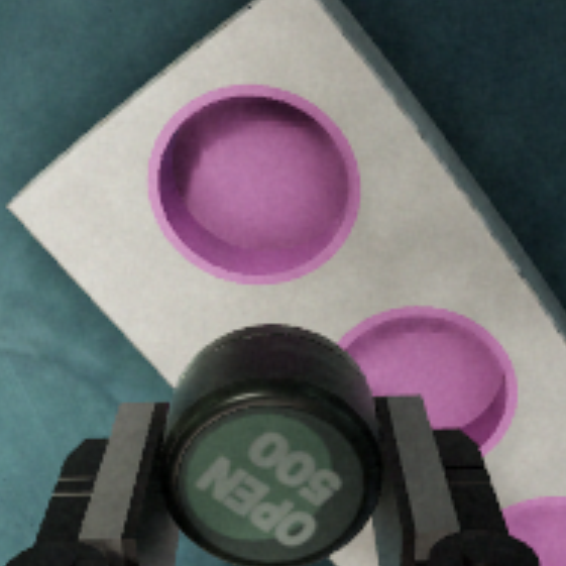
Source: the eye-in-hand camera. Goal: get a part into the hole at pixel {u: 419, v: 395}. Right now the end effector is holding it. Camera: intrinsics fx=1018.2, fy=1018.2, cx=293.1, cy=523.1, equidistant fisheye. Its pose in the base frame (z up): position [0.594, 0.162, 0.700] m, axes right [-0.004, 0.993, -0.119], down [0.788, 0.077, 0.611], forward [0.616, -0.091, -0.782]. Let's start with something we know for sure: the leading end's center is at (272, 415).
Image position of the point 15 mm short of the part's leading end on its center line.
(271, 470)

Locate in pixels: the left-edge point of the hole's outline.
(331, 383)

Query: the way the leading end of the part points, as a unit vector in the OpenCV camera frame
[-0.01, -0.58, 0.82]

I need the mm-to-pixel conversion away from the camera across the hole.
4.7

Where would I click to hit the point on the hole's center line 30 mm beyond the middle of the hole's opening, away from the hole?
(415, 490)

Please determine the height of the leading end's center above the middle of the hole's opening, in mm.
38 mm

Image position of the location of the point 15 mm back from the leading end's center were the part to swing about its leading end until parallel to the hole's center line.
(257, 475)

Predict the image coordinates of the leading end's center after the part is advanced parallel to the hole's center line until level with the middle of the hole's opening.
(302, 304)

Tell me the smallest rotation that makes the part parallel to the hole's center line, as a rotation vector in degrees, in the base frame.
[7, 3, 0]

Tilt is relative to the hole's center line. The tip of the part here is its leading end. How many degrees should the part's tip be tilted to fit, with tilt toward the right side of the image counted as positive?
7.1°

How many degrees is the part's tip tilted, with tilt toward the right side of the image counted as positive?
-7.1°

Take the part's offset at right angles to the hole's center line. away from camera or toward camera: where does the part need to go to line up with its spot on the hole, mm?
away from camera, 15 mm

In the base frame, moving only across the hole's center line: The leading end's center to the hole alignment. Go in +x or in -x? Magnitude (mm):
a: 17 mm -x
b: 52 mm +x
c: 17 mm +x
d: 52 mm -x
c

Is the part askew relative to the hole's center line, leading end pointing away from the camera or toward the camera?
Away

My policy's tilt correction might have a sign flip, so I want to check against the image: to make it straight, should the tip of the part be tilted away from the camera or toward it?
The tip should be tilted toward the camera.

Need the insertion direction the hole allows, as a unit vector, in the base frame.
[0.00, 0.00, -1.00]
